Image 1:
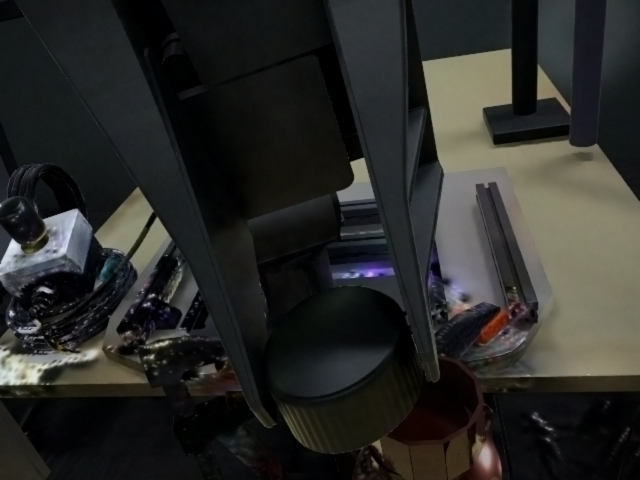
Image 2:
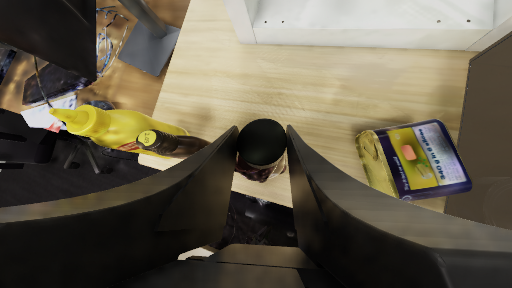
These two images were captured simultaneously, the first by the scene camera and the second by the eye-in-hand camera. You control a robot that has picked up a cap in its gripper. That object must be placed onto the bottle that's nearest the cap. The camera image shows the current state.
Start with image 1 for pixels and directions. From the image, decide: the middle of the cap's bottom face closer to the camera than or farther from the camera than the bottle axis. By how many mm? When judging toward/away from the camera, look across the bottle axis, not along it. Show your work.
Image 1: leading end at [355, 390], bottle at [421, 394]
Image 2: leading end at [262, 146], bottle at [245, 153]
Let g be the gap along the axis, d the offset away from image 1's camera, and s the offset to the right in image 1
s ≈ -17.6 mm
In image 1 it looks 2.4 mm out along the axis: 0.67 g + 0.74 d + 0.06 s = 2.4
In image 2 it looks -11.9 mm across the axis (down is positive): 0.93 d + 0.37 s = -11.9
Solving: g = 11.6 mm, d = -5.8 mm
Final answer: closer, 5.8 mm
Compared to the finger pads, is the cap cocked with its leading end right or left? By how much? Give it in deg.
0°
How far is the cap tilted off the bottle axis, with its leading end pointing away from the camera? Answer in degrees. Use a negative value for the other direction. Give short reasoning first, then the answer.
If it were straight, the cap would be seen about 43° from end-on
It's seen about 41° from end-on
Its tail end leans 43 - 41 = 2° closer to the camera, so its leading end points farther from the camera
Final answer: 2
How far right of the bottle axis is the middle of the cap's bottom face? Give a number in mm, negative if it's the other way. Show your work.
Leading end at [355, 390], bottle at [421, 394]
Gap along the axis ≈ 11.5 mm
Pushed straight on, it lands at [361, 420]
Its miss has a component of 63.6 px left
Scale that way ≈ 3.61 px/mm
Offset = 63.6 / 3.61 = 17.6 mm
Final answer: -17.6
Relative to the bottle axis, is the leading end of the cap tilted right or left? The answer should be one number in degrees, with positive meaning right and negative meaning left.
7
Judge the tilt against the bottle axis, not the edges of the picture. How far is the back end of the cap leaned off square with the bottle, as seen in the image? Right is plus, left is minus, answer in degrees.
-7°
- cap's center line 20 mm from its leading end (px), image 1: [332, 338]
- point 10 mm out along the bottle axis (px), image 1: [418, 369]
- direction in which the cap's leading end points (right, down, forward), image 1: [0.31, 0.79, 0.54]
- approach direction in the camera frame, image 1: [0.19, 0.84, 0.51]
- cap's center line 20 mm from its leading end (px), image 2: [260, 139]
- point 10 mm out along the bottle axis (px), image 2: [242, 152]
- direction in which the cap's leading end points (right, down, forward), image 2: [0.10, 0.24, 0.97]
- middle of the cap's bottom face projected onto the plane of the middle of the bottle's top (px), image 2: [264, 148]
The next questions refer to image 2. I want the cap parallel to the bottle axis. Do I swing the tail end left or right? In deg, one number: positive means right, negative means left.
-7
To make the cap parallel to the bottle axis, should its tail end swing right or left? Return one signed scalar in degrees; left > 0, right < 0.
7
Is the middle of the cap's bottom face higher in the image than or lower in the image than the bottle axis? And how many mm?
higher, 4.5 mm
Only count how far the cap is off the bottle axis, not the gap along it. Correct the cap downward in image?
Yes
